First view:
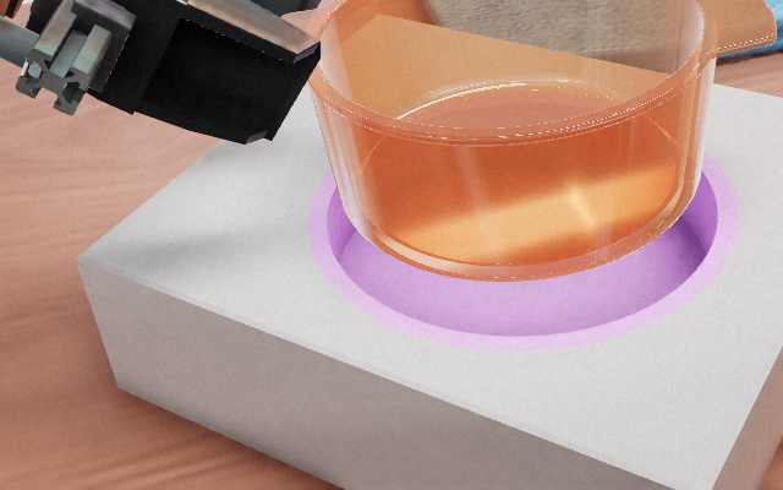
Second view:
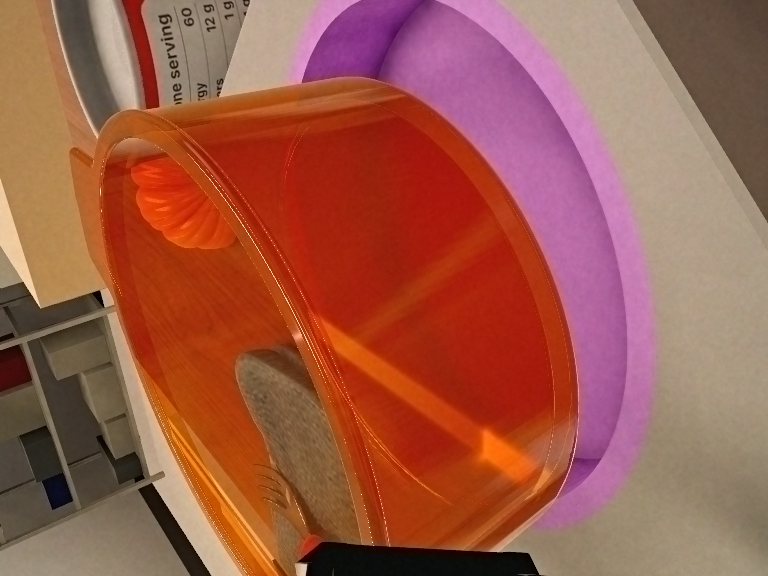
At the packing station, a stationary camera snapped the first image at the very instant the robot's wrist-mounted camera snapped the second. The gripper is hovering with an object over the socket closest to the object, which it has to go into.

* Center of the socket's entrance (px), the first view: [518, 204]
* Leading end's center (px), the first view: [516, 173]
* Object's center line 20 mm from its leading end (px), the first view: [511, 98]
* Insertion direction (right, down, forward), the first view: [0.09, 0.78, 0.62]
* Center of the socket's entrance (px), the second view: [421, 264]
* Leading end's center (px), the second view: [406, 309]
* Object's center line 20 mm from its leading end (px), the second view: [309, 353]
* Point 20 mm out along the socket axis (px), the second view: [318, 303]
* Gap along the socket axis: 1.6 mm
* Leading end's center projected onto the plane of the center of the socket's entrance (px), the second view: [413, 306]
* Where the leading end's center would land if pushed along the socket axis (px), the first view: [516, 179]
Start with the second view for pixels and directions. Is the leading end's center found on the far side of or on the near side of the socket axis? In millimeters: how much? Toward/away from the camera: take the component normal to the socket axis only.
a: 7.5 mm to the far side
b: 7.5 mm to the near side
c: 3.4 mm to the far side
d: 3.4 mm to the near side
a
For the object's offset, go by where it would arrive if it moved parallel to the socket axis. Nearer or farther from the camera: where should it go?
nearer
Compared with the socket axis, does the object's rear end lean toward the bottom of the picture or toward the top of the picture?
Down
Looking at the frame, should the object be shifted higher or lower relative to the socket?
Higher
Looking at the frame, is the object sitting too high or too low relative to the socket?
Too low
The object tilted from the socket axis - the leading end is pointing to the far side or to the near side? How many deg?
1 degree to the far side
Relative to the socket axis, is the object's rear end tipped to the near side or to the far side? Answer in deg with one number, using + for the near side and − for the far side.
1
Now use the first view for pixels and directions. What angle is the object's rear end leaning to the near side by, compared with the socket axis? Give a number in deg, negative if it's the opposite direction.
0
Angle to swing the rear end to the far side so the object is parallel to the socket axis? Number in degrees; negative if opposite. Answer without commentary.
0
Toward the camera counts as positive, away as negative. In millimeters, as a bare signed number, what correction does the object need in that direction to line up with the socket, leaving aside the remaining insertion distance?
9.8
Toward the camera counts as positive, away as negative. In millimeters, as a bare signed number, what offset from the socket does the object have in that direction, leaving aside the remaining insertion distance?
-9.8
